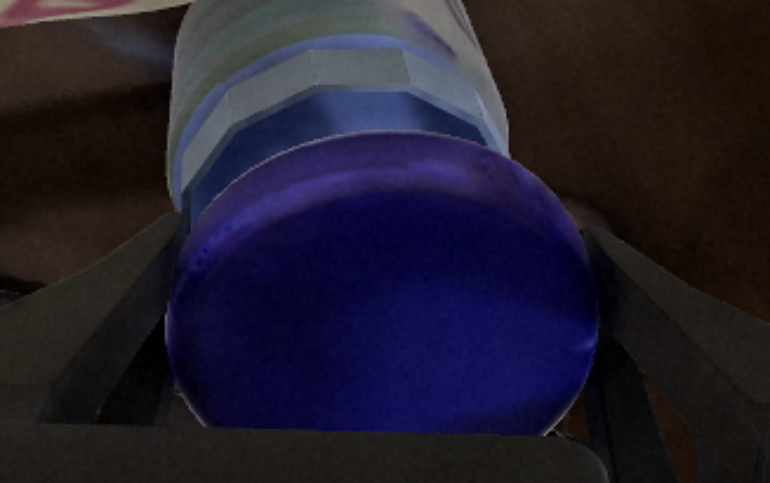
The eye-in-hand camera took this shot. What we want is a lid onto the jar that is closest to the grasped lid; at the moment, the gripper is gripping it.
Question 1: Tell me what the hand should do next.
Swing the lid's tail end 6° right, pivoting on its leading end. Shift the lid 4 mm left and 1 mm to the far side. Then slide it straight on.
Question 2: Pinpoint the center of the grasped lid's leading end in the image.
(386, 287)
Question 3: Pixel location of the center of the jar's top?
(351, 224)
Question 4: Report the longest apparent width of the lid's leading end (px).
400 px
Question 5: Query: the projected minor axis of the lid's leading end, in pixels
307 px
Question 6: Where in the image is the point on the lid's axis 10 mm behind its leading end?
(387, 336)
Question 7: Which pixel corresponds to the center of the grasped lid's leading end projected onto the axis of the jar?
(362, 297)
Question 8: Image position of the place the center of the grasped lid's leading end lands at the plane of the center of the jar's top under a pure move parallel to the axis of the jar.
(373, 214)
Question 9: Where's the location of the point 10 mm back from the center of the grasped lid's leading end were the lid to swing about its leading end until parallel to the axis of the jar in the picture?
(395, 336)
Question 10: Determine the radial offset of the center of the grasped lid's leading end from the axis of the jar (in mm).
4 mm
